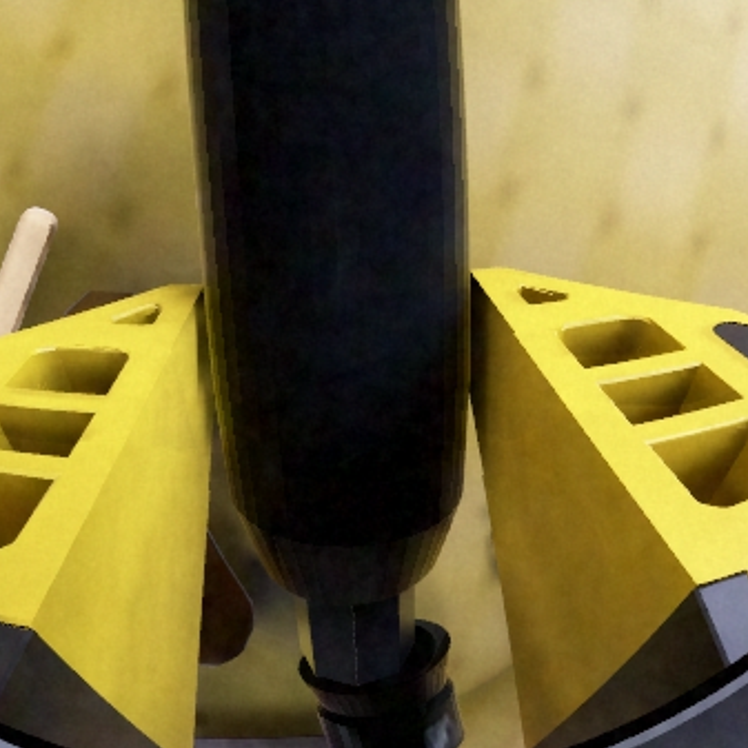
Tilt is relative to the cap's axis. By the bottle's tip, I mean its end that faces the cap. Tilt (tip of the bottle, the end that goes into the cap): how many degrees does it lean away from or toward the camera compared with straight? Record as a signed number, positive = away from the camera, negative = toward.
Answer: 14°
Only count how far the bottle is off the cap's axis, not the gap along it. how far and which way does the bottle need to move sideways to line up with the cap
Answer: 2.5 mm right
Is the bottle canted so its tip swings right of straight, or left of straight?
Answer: Left
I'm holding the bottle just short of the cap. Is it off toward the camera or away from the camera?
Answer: It's off toward the camera.
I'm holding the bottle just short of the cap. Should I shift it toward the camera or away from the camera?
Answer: I should shift it away from the camera.
